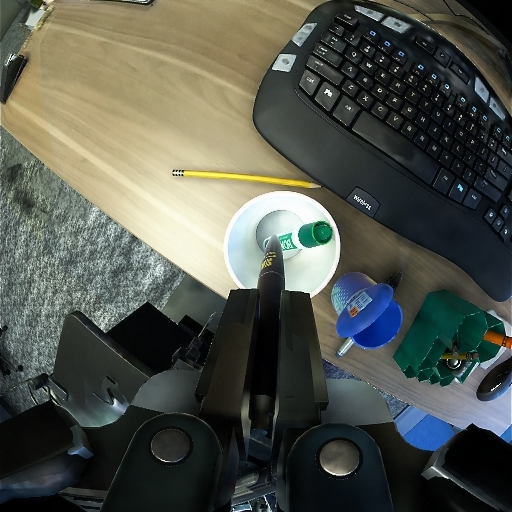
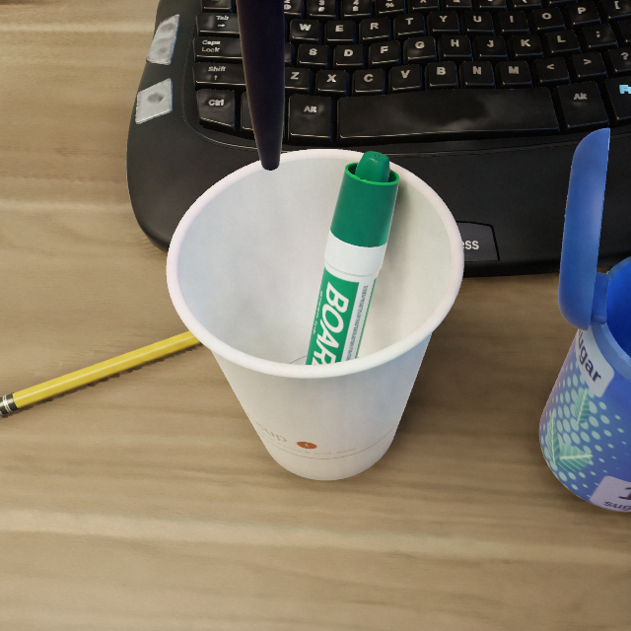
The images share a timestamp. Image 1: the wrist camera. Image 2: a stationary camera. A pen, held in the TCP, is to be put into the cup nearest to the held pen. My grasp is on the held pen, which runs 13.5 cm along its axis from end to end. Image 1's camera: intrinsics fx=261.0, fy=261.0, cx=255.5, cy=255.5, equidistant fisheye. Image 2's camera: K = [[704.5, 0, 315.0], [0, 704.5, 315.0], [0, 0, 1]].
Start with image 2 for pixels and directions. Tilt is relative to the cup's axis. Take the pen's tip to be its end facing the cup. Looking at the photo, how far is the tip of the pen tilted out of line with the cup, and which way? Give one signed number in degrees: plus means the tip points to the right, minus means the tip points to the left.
-3°

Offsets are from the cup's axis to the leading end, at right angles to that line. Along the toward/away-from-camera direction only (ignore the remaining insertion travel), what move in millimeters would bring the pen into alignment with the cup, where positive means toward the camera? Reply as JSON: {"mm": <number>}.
{"mm": 8.9}

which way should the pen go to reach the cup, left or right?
right

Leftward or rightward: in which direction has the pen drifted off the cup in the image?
Leftward

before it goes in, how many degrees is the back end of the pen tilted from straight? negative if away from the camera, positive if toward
+7°

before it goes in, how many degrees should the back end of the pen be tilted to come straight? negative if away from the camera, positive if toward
-7°

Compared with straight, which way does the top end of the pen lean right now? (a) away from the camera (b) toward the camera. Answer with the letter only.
b
